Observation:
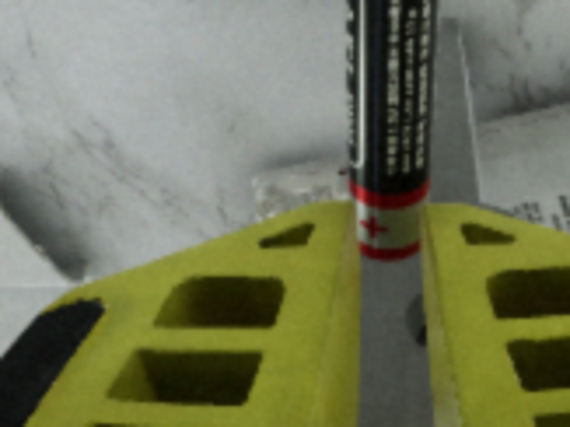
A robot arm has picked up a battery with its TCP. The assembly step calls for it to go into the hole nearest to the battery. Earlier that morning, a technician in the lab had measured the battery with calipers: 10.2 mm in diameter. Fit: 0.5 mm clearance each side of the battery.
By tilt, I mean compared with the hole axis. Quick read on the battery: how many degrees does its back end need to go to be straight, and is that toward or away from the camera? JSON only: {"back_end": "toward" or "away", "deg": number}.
{"back_end": "toward", "deg": 11}
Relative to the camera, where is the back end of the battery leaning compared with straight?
Away from the camera
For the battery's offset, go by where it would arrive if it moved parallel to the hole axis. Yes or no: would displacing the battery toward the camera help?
No
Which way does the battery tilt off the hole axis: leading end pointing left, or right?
Left
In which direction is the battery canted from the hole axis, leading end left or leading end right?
Left
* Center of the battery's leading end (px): (388, 243)
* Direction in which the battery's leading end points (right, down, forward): [-0.01, 0.87, 0.50]
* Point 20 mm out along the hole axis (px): (416, 255)
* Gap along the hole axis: 2.82 cm
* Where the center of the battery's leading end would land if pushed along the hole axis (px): (424, 332)
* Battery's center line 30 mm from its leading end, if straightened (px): (328, 92)
